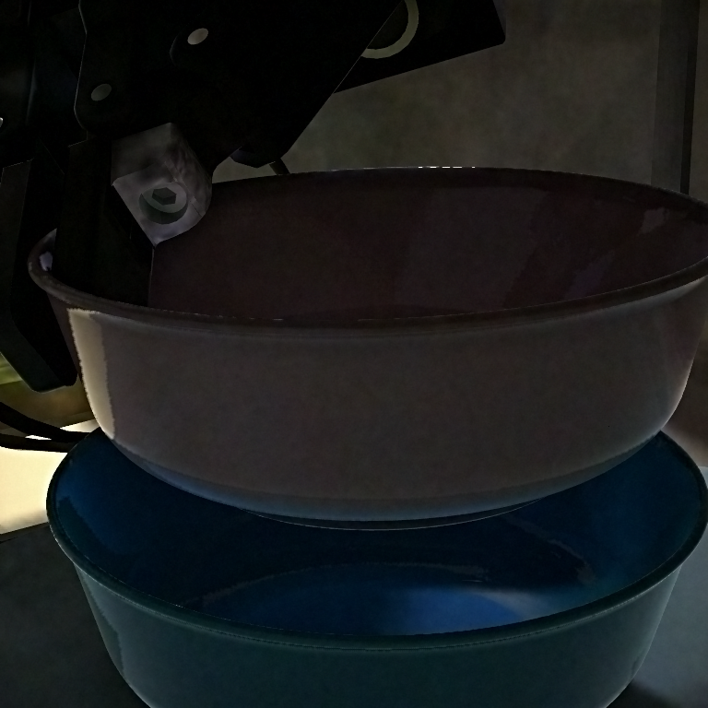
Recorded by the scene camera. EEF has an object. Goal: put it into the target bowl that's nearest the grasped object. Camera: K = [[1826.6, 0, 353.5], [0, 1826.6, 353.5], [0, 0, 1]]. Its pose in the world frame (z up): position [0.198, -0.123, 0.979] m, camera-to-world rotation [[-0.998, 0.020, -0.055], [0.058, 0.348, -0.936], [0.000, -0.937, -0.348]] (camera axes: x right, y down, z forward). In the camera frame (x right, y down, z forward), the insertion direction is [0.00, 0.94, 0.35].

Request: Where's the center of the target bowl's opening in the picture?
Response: (376,479)
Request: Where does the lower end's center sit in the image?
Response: (390,461)
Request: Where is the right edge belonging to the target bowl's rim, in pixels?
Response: (694,481)
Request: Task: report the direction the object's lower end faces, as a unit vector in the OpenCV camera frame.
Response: [0.04, 0.96, 0.28]
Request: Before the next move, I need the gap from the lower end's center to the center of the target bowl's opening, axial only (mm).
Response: 7
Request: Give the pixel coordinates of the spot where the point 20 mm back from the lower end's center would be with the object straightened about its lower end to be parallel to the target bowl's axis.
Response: (390,352)
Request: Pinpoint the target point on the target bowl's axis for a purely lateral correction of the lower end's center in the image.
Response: (376,442)
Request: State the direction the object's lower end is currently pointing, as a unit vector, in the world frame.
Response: [-0.04, 0.07, -1.00]
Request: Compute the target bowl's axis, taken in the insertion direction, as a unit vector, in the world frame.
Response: [0.00, 0.00, -1.00]
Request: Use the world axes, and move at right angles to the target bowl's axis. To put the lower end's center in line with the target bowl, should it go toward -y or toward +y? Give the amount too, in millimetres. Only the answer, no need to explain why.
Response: 8 mm -y
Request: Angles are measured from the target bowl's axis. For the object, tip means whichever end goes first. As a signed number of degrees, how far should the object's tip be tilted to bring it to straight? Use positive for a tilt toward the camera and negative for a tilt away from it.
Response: -4°
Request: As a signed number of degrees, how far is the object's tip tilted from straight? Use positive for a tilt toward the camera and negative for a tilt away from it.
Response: +4°
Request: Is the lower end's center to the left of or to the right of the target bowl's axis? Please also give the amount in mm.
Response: 2 mm right
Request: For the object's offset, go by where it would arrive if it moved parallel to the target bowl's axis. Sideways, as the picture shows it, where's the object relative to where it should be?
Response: Too far right
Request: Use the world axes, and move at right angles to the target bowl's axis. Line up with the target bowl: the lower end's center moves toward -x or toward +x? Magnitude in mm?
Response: 2 mm +x
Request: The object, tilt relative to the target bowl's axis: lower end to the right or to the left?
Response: Right
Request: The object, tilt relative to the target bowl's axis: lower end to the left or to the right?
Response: Right
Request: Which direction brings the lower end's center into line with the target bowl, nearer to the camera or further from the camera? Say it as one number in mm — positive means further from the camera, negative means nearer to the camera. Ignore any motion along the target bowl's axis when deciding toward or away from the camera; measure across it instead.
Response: 8
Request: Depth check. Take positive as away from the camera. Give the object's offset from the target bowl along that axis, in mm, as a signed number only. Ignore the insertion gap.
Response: -8
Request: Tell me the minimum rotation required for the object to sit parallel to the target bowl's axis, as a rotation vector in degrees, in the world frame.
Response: [-4, -2, 0]
